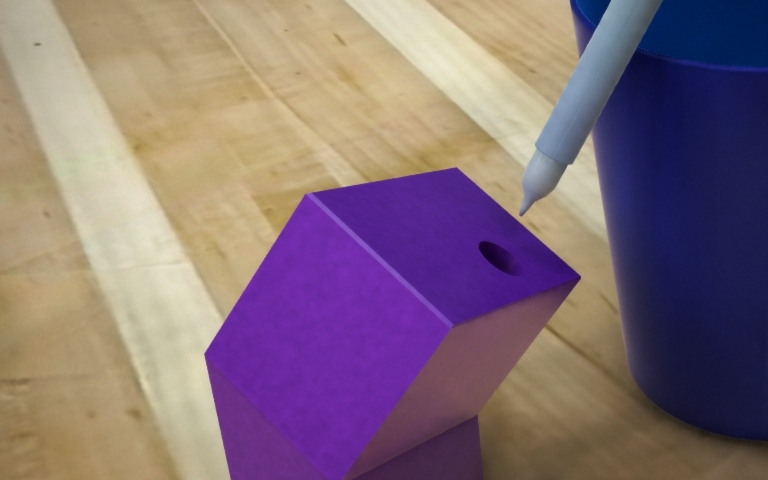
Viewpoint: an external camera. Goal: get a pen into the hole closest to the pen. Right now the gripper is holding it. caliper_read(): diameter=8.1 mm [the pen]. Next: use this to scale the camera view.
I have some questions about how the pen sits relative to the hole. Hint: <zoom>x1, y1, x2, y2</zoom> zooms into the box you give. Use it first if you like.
<zoom>440, 50, 660, 270</zoom>
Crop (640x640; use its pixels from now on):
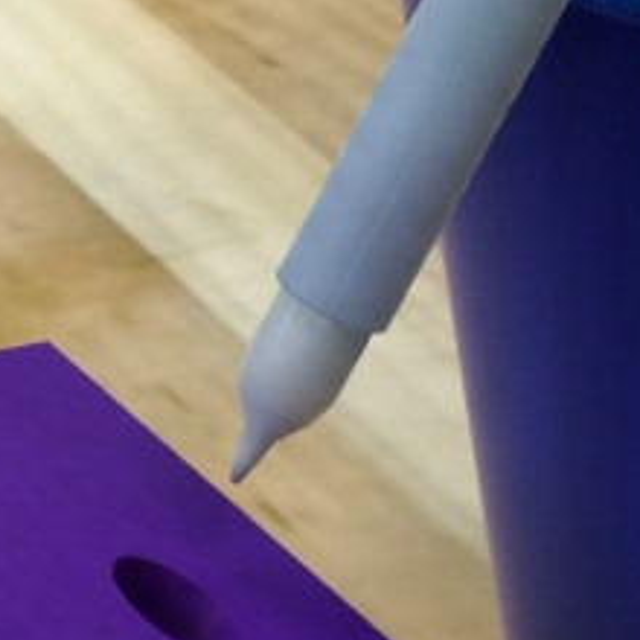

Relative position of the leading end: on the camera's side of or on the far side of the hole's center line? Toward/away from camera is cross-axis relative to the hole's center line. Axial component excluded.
far side

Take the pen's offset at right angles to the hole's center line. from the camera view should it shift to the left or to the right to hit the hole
to the right

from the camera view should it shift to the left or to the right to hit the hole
to the right

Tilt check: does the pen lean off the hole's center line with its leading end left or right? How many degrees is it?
right, 7 degrees
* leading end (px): [233, 482]
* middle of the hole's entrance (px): [177, 606]
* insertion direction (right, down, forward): [-0.51, 0.76, 0.41]
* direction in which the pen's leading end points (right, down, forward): [-0.42, 0.83, 0.36]
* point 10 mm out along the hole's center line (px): [261, 490]

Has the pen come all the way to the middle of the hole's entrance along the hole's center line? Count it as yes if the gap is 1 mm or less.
no
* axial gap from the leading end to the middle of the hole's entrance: 7.0 mm
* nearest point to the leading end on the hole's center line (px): [236, 525]
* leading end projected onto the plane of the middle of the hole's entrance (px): [175, 562]
